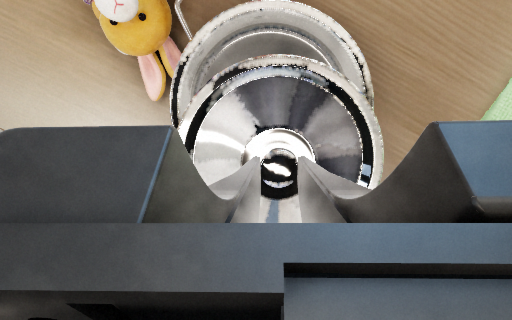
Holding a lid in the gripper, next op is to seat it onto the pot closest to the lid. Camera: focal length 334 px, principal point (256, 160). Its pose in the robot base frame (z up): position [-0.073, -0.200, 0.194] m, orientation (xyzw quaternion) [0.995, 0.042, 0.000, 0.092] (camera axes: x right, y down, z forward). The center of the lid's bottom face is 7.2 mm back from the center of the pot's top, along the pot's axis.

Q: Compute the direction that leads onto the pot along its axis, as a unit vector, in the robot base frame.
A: [0.00, 0.00, -1.00]

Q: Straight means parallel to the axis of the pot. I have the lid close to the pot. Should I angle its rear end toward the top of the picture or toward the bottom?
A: Top

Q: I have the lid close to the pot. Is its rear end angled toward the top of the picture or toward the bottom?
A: Bottom

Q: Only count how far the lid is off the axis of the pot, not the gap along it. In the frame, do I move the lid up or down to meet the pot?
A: up

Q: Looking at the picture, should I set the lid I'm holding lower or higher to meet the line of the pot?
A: higher

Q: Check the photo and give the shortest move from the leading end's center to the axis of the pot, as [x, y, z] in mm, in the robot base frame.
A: [-5.1, 25.0, 0.0]

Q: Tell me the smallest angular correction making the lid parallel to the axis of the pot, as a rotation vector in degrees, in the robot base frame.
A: [-3, 0, 0]

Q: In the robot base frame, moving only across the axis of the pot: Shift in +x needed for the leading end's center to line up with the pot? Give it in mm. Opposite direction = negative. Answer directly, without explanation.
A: -5
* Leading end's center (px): (277, 162)
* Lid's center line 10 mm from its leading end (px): (278, 168)
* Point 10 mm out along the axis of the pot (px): (272, 109)
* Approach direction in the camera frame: [0.01, -0.18, 0.98]
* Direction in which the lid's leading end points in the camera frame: [0.01, -0.24, 0.97]
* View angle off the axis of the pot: 3°
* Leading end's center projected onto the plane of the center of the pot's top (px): (276, 159)
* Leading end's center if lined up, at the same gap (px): (272, 108)
